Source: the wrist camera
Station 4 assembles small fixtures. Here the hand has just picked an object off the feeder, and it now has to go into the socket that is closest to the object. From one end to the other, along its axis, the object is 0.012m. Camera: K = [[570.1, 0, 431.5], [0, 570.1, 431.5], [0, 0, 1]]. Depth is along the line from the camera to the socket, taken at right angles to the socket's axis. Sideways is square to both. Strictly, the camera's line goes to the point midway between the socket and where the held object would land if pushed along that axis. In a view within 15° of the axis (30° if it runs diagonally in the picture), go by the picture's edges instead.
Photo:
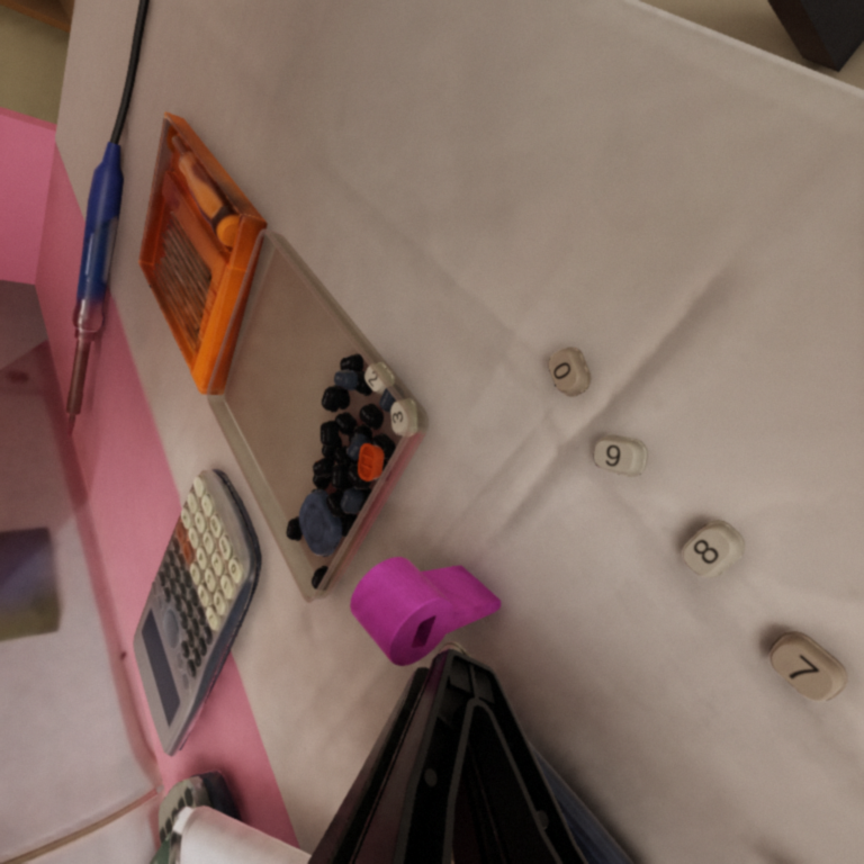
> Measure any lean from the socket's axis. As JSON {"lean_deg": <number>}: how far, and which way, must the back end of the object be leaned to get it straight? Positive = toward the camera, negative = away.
{"lean_deg": 20.8}
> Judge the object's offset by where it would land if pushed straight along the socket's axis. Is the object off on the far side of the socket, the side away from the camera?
Yes
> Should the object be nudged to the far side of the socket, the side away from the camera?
No
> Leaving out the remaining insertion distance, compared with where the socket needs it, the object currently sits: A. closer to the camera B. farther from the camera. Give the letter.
B
